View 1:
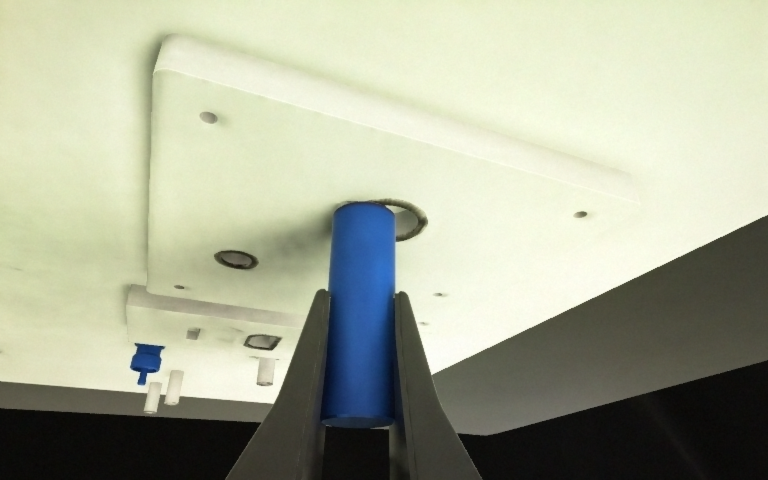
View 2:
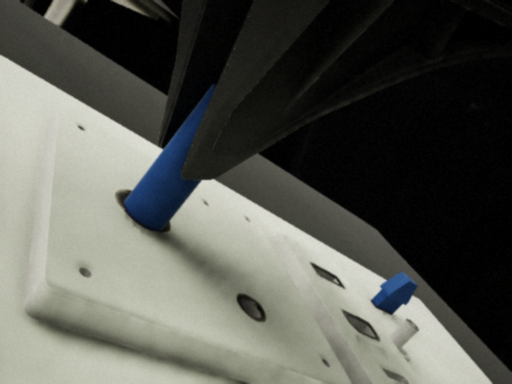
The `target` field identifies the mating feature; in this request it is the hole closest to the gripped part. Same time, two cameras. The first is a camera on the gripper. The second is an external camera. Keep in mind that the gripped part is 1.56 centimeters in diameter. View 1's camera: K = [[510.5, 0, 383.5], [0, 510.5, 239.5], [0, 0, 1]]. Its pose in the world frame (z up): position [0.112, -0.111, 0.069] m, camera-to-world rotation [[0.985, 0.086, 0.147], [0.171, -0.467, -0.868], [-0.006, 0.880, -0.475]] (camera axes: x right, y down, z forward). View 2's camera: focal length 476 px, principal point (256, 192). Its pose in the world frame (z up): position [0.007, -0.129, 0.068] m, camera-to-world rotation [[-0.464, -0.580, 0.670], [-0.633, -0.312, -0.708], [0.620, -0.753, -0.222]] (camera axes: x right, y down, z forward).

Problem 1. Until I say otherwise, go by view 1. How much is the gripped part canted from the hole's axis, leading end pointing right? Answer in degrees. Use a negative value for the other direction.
0
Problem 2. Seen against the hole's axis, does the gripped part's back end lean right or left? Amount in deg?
0°
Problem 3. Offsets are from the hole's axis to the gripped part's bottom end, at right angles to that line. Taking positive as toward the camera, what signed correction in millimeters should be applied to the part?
-4.2 mm
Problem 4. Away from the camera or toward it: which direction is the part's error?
Toward the camera.
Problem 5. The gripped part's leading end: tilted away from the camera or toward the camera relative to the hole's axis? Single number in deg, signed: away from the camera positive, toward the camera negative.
0
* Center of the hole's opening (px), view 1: (385, 223)
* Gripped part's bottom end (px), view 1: (364, 216)
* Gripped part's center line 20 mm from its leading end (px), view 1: (361, 290)
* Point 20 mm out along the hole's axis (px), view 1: (384, 295)
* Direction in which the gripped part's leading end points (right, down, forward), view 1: [0.01, -0.88, 0.47]
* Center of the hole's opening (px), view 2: (144, 210)
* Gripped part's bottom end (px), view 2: (143, 216)
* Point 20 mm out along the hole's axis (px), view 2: (178, 166)
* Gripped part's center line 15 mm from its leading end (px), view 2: (169, 182)
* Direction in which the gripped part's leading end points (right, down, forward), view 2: [-0.62, 0.75, 0.22]
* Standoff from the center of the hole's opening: 0.8 mm
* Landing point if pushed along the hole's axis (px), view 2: (141, 218)
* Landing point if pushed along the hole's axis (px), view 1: (364, 214)
